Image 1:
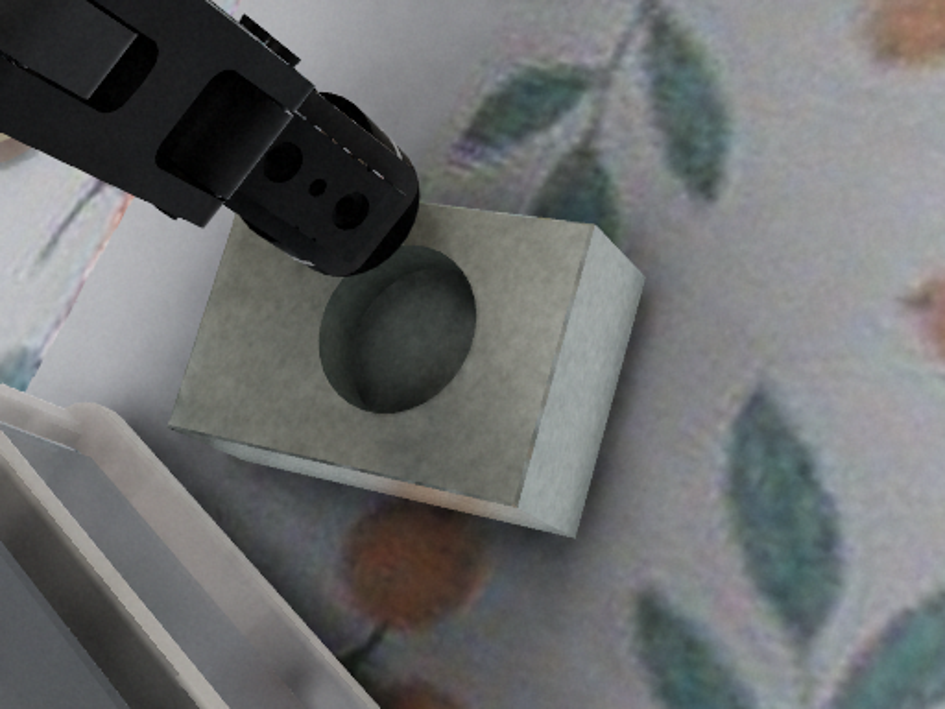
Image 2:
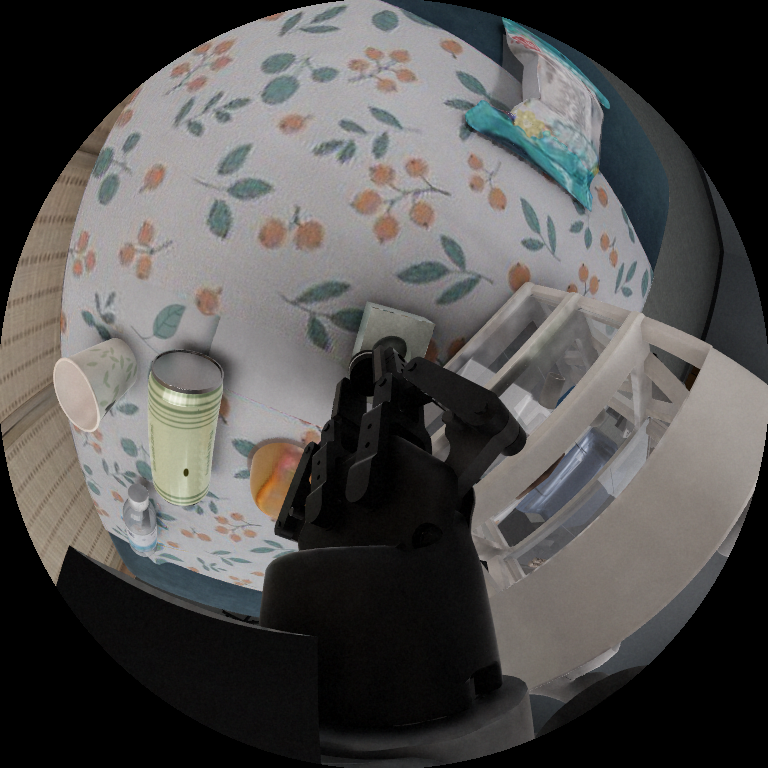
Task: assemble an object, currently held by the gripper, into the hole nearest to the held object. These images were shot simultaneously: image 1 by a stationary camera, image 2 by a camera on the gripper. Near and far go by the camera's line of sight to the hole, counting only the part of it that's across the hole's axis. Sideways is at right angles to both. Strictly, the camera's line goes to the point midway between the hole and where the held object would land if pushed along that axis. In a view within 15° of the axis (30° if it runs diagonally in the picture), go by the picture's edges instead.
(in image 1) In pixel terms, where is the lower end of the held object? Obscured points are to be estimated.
(356, 209)
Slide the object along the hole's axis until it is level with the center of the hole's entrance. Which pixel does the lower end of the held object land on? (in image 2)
(365, 361)
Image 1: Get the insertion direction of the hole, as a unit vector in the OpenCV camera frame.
[0.41, 0.29, 0.86]
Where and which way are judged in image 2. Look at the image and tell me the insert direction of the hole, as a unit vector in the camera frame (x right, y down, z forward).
[-0.19, -0.43, 0.88]
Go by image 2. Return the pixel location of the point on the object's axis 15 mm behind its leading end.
(370, 374)
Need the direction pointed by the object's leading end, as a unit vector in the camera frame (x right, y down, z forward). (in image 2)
[-0.19, -0.42, 0.89]
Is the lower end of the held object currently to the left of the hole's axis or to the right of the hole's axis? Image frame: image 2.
left
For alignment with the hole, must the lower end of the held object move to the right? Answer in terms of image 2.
yes
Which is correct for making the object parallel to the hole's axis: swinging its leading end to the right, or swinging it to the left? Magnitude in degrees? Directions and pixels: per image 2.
0.3 degrees right
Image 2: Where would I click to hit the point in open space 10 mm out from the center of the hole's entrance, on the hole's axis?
(393, 360)
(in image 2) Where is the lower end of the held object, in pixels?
(367, 366)
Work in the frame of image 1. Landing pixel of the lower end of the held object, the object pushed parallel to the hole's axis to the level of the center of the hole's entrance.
(383, 230)
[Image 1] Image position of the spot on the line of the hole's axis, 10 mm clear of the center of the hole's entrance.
(369, 310)
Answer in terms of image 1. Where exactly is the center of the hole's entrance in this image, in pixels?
(395, 328)
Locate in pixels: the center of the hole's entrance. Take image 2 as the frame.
(390, 356)
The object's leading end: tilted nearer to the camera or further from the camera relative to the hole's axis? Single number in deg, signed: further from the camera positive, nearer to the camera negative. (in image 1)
0.5
